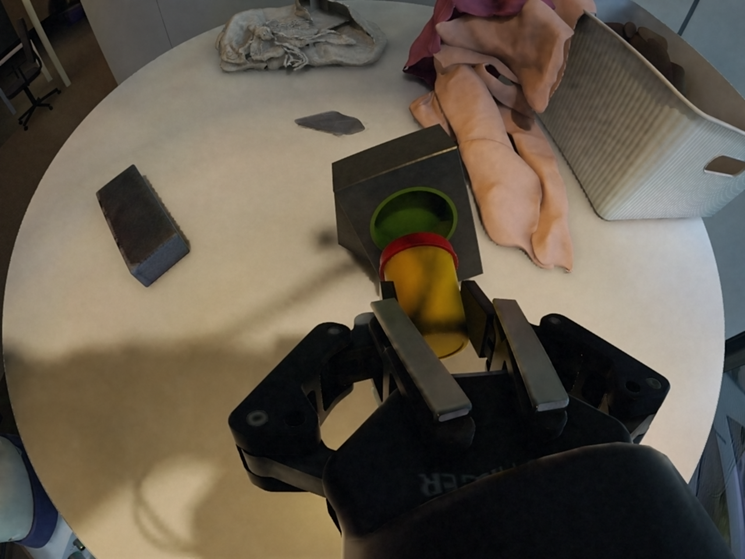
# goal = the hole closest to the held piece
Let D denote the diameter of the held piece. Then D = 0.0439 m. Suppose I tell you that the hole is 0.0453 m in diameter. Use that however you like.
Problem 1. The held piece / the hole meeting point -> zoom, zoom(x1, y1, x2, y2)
zoom(290, 180, 550, 440)
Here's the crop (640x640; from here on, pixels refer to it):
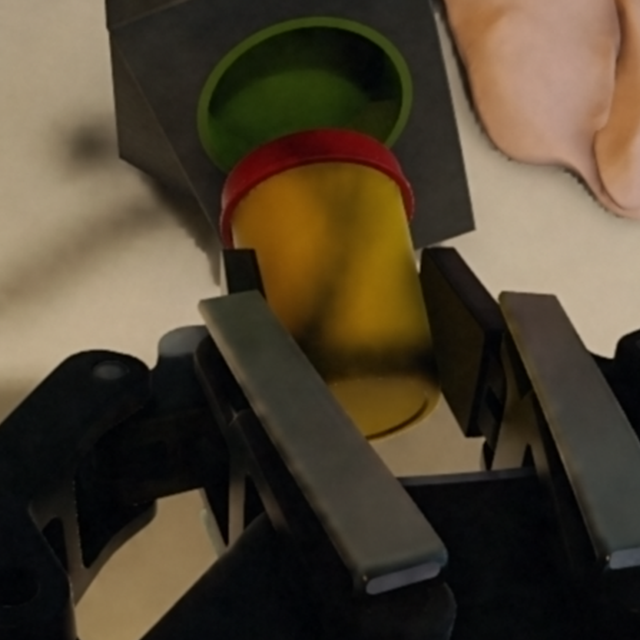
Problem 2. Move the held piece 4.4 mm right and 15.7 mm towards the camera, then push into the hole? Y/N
No. Swing the held piece's tail end 5° right and 6° towards the camera, pivoting on its leading end. Then make that move, and push it straight in.
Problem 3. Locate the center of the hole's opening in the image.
[306, 111]
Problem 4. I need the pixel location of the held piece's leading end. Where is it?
[312, 189]
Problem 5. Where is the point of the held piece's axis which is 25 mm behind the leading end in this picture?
[329, 279]
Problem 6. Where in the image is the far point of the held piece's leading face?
[329, 239]
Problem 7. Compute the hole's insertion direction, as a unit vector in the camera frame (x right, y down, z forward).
[-0.12, -0.72, 0.69]
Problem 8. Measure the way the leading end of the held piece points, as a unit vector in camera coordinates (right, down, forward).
[-0.07, -0.80, 0.59]
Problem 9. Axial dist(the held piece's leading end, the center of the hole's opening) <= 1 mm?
no
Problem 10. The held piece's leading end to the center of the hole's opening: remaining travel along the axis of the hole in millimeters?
8.4 mm
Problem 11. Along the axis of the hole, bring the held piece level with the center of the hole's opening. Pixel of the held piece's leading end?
[304, 166]
